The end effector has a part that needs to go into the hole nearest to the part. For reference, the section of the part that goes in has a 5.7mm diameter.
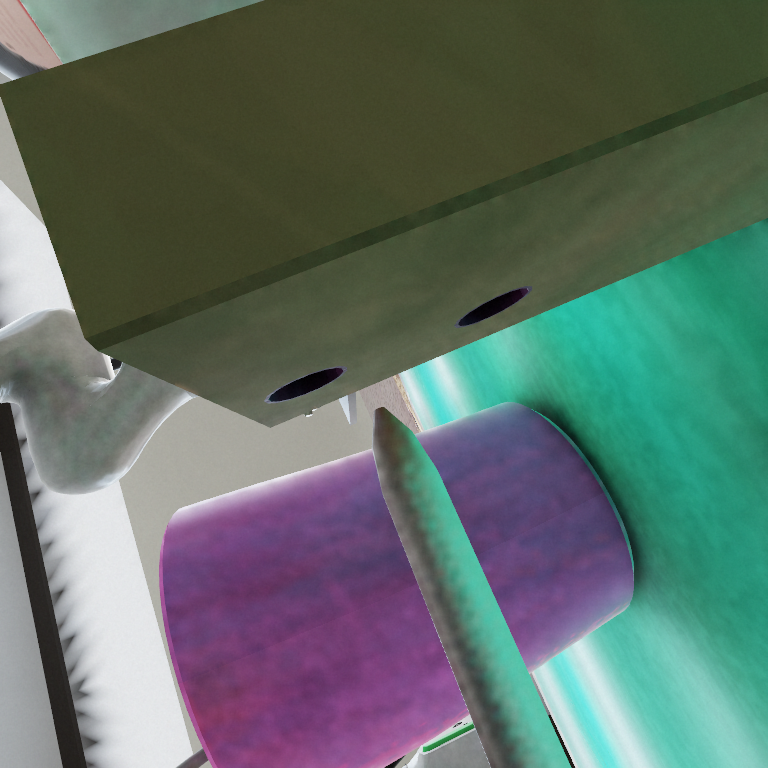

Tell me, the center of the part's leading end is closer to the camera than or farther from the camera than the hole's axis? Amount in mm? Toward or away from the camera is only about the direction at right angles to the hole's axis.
closer, 2.9 mm
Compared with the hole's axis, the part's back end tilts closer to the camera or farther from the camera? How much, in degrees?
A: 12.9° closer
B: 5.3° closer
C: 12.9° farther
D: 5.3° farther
A
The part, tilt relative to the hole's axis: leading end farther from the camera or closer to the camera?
farther
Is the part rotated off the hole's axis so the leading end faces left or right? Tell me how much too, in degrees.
right, 1.6°
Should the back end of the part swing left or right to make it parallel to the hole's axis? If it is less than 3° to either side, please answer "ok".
ok
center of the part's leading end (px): (379, 409)
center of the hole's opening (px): (306, 385)
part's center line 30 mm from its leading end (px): (518, 741)
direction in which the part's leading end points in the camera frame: [-0.37, -0.86, 0.36]
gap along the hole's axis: 5.9 mm
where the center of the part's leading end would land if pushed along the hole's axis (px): (356, 358)
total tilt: 13.0°
